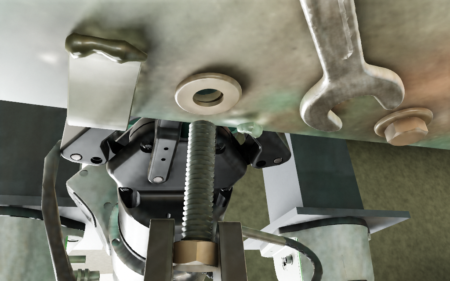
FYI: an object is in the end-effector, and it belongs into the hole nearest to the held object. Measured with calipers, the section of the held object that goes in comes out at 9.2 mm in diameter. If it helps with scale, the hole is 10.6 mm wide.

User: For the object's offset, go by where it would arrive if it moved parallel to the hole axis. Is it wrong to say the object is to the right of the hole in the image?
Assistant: Yes

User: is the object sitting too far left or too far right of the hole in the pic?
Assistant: too far left

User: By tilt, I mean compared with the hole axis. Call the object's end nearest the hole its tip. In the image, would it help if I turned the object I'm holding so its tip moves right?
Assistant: No

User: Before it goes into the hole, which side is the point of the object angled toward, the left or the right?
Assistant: It's angled toward the right.

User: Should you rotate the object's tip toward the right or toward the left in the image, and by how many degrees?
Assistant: Toward the left, 6°
